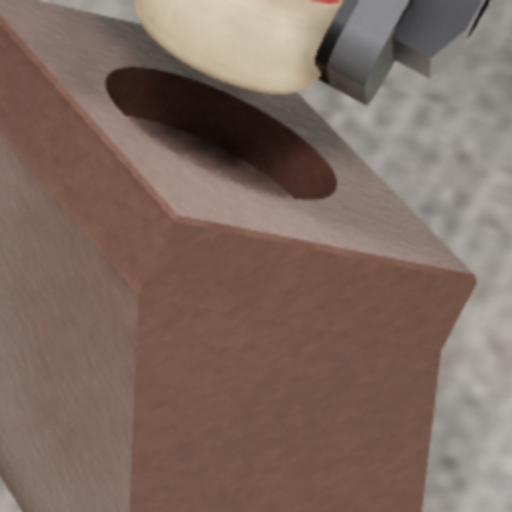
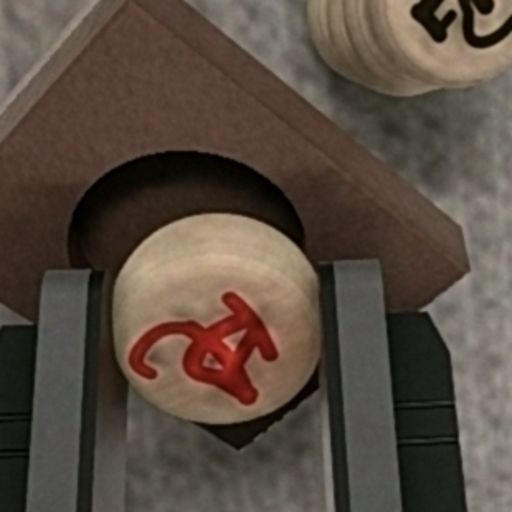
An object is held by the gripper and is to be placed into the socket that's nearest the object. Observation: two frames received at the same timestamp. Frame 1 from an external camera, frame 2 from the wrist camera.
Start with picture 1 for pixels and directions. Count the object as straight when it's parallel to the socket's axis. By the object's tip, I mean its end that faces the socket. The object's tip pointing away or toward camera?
away
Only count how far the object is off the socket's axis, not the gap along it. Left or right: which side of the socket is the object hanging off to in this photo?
left
